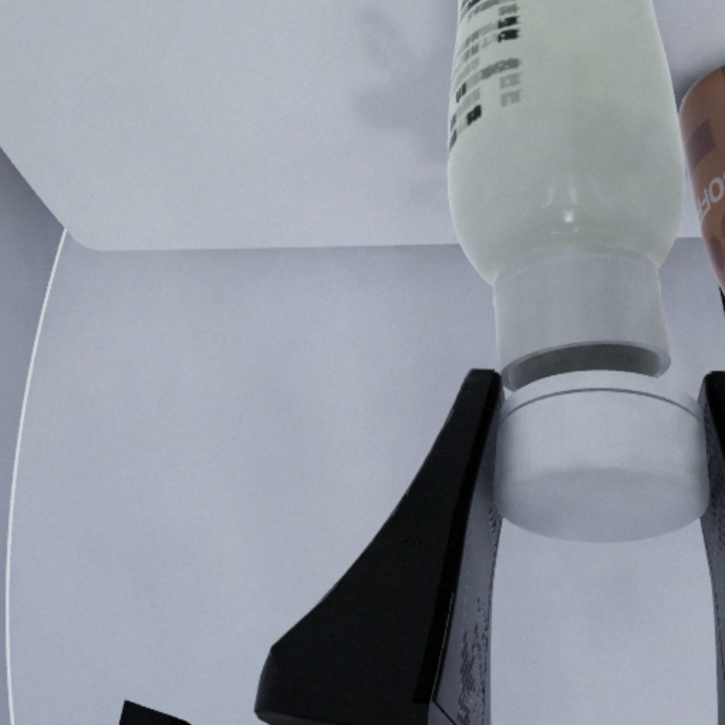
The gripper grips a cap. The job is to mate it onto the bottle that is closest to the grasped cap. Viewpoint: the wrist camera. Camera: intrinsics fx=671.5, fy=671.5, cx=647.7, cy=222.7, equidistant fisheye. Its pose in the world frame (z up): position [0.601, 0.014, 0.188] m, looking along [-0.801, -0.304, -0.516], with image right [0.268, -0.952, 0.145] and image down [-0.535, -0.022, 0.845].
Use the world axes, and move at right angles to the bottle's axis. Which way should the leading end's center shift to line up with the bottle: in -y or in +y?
+y
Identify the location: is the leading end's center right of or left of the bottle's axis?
right
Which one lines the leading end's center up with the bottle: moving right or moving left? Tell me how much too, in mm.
left, 1.6 mm
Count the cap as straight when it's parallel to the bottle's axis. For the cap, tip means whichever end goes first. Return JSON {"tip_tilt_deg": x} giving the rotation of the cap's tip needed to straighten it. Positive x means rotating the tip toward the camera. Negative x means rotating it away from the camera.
{"tip_tilt_deg": 15}
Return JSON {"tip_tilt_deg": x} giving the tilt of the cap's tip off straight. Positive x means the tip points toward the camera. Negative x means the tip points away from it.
{"tip_tilt_deg": -15}
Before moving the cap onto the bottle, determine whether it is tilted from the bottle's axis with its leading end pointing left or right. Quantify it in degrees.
right, 6°
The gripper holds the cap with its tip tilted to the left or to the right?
The tip is tilted to the right.
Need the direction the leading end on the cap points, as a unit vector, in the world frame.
[-0.23, -0.16, -0.96]
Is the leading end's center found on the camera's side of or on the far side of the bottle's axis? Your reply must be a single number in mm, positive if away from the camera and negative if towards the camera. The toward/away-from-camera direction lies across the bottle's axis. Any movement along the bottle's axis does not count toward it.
1.7
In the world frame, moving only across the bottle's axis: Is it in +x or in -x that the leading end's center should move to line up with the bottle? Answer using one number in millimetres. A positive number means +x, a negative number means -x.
1.3
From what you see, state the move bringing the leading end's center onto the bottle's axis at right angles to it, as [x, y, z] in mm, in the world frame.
[1.3, 2.0, 0.0]
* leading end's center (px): (601, 427)
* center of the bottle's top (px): (585, 373)
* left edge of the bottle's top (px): (499, 382)
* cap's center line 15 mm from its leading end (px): (601, 499)
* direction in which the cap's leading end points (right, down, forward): [-0.04, -0.69, 0.73]
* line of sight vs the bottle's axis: 71°
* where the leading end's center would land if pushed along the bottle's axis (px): (594, 375)
